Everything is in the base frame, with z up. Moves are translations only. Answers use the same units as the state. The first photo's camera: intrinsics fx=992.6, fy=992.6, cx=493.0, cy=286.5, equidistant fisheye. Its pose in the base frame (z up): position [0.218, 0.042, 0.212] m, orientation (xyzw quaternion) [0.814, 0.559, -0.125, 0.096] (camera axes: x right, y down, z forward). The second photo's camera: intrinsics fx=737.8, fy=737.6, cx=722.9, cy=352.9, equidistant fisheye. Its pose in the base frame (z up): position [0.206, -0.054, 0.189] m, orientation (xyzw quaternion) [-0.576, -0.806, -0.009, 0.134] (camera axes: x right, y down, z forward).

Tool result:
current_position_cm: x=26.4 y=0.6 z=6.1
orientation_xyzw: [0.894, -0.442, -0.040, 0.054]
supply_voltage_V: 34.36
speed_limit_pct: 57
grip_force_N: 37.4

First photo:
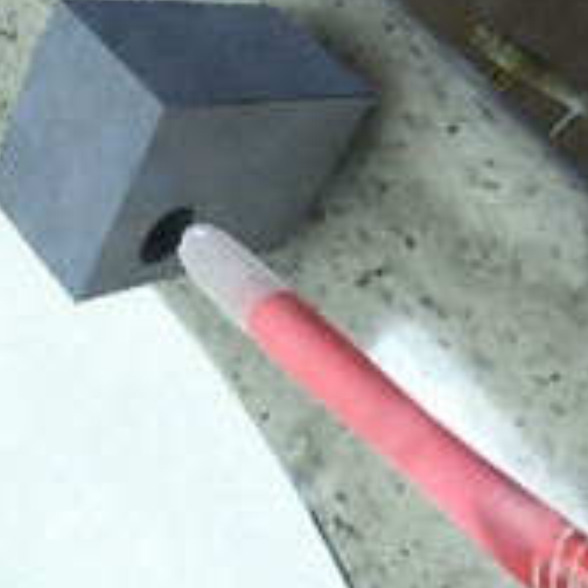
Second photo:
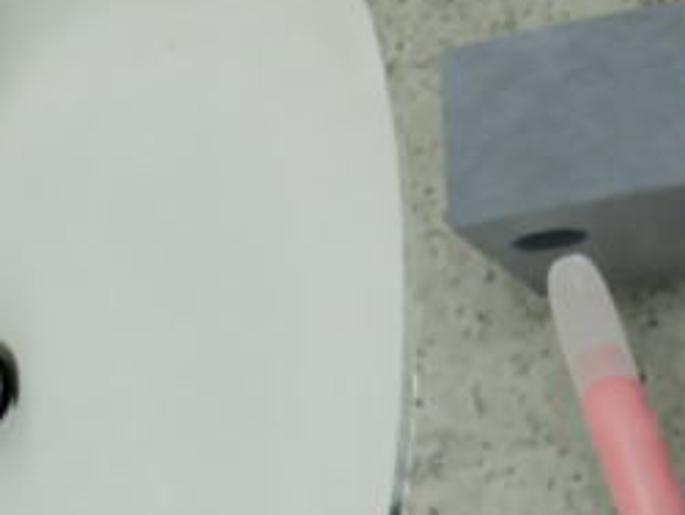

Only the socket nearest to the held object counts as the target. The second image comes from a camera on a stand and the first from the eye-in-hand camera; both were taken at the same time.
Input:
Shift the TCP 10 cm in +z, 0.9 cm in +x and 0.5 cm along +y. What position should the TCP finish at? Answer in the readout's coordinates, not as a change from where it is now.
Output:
x=27.3 y=1.1 z=16.1
